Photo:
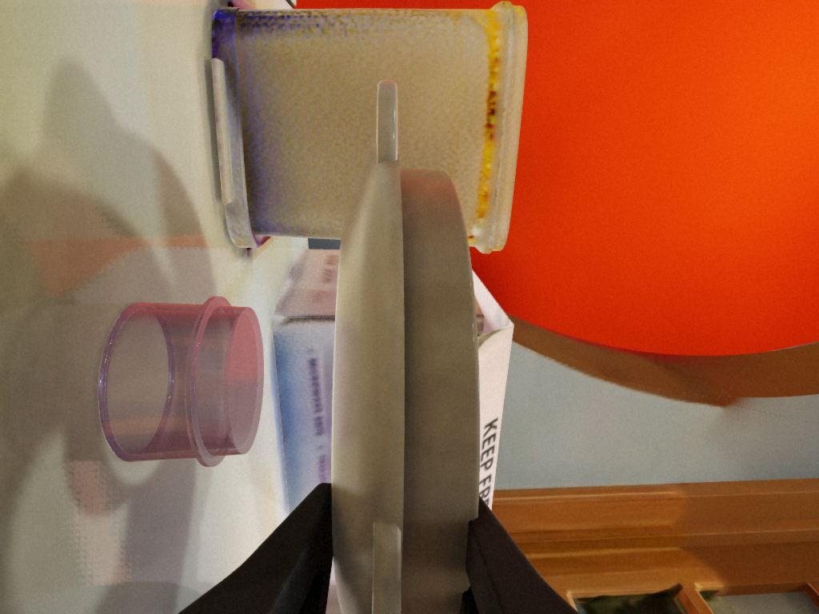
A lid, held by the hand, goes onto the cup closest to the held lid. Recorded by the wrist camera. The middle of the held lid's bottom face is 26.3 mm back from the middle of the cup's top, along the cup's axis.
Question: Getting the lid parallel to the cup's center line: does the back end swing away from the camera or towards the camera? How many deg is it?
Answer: 0°
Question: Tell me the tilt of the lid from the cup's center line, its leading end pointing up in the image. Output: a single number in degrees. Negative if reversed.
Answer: 1
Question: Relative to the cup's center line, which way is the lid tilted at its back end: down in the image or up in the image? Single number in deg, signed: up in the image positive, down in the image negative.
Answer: -1
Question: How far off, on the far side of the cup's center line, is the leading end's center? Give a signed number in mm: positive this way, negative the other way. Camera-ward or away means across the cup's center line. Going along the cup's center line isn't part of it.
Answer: 3.5
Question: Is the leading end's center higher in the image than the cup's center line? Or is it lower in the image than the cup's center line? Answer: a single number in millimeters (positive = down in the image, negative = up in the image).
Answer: 4.0
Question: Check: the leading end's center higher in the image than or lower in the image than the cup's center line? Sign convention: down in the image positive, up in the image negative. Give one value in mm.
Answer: 4.0
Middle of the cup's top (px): [248, 379]
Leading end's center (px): [344, 392]
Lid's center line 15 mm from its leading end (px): [397, 392]
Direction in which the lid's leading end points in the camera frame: [-1.00, -0.01, -0.08]
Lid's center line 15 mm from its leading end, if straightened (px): [397, 391]
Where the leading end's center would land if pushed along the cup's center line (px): [251, 393]
